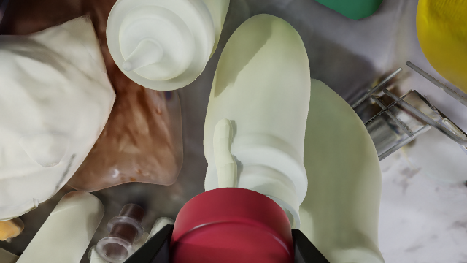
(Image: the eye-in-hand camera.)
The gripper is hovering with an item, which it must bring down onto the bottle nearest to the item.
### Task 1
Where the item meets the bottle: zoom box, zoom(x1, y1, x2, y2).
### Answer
zoom(110, 53, 320, 263)
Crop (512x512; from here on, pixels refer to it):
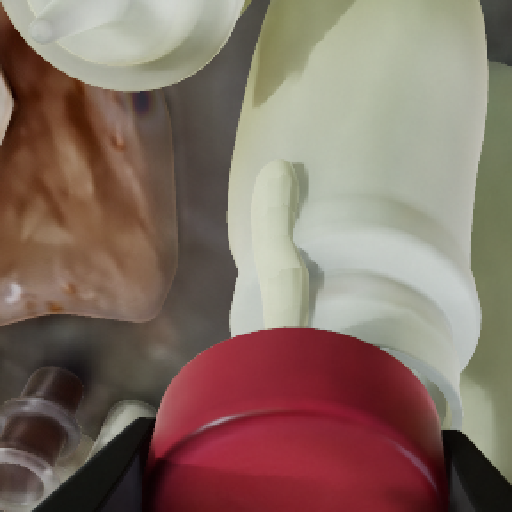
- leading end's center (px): (298, 438)
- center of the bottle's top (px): (353, 423)
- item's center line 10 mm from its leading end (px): (294, 499)
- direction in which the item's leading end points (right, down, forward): [0.04, -0.49, 0.87]

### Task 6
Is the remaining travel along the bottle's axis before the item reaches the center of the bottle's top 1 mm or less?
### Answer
no
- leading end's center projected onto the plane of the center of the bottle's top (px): (302, 366)

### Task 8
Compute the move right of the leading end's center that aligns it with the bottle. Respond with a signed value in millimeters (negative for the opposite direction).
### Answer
+8

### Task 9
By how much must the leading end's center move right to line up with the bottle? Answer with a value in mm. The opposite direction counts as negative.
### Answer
+8

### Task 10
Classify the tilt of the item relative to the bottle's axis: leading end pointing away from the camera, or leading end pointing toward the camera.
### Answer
away

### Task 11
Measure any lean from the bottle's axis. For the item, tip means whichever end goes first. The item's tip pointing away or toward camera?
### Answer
away

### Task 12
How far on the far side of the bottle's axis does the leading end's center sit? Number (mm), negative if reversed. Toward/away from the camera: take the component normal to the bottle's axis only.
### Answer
-12
